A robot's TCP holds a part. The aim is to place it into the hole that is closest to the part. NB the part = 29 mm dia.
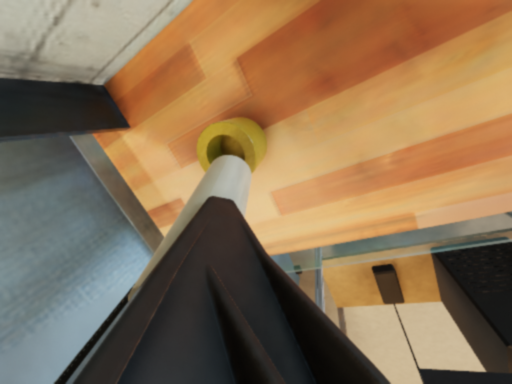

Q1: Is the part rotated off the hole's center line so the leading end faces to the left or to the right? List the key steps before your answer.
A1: Leading end at [230, 175]
20 mm back along its center line: [224, 190]
If it were straight, that would be at [217, 186]
The difference has a component of 6.2 px to the right
At about 1.58 px/mm, that's 6.2 / 1.58 = 3.9 mm
Its back end leans asin(3.9 / 20) = 11° that way, so its leading end points to the left
=> Left

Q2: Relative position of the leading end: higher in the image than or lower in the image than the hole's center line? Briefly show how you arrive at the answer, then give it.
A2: Leading end at [230, 175], hole at [225, 155]
Gap along the axis ≈ 23.4 mm
Pushed straight in, it lands at [241, 164]
Its miss has a component of 8.1 px toward the bottom of the picture
Scale that way ≈ 1.24 px/mm
Offset = 8.1 / 1.24 = 6.5 mm
=> Lower

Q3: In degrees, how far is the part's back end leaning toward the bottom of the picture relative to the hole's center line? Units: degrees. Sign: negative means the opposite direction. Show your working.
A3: Leading end at [230, 175]
20 mm back along its center line: [224, 190]
If it were straight, that would be at [217, 186]
The difference has a component of 3.4 px toward the bottom of the picture
At about 1.55 px/mm, that's 3.4 / 1.55 = 2.2 mm
Its back end leans asin(2.2 / 20) = 6° that way, so its leading end points toward the top of the picture
=> 6

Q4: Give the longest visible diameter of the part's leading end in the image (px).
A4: 43

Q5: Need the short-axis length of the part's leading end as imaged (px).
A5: 37

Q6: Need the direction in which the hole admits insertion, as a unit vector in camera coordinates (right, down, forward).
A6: [0.26, -0.42, 0.87]

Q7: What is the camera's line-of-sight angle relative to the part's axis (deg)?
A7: 29

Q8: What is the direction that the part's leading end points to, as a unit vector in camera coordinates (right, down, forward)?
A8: [0.06, -0.53, 0.85]
